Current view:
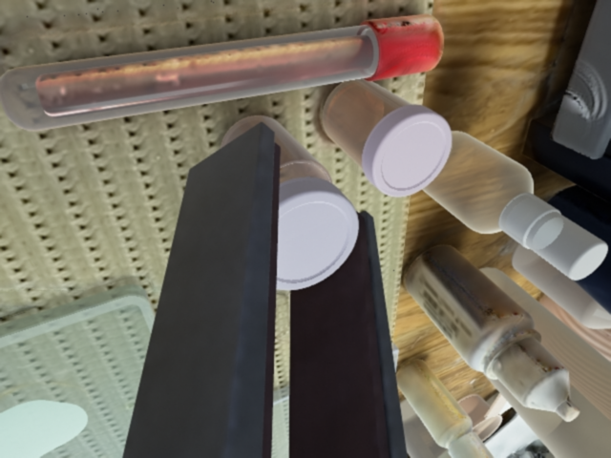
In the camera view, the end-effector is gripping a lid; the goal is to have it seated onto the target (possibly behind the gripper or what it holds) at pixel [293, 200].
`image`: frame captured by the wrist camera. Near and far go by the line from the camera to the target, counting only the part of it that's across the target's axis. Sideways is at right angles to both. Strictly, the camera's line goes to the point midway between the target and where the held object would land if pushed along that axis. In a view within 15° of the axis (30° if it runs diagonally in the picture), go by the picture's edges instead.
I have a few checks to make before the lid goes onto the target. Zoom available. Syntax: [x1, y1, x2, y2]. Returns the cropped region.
[160, 90, 390, 320]
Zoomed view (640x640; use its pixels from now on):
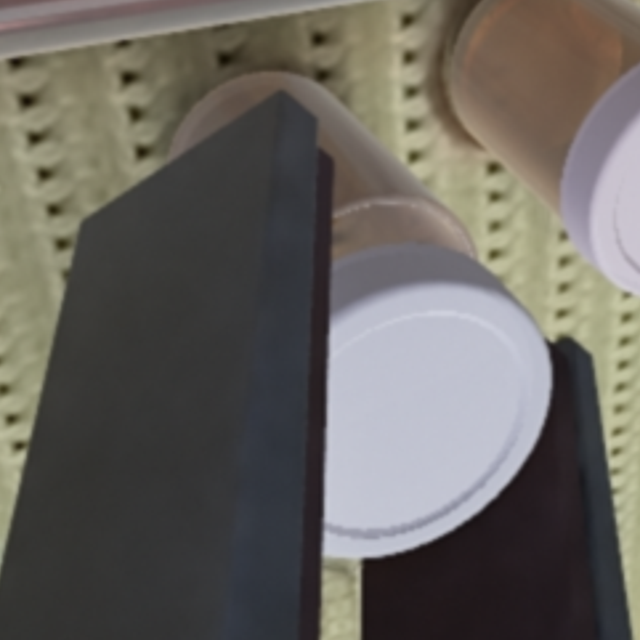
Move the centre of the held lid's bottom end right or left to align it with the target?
right
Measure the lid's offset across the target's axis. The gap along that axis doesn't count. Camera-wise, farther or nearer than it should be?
Nearer
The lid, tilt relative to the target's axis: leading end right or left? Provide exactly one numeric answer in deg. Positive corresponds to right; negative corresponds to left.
-1
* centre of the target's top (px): (371, 307)
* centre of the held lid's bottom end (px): (376, 387)
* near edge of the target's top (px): (310, 222)
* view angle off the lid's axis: 42°
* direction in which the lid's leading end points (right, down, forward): [-0.41, -0.54, 0.74]
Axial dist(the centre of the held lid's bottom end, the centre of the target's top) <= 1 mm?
no
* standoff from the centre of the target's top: 16.9 mm
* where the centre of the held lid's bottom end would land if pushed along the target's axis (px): (297, 276)
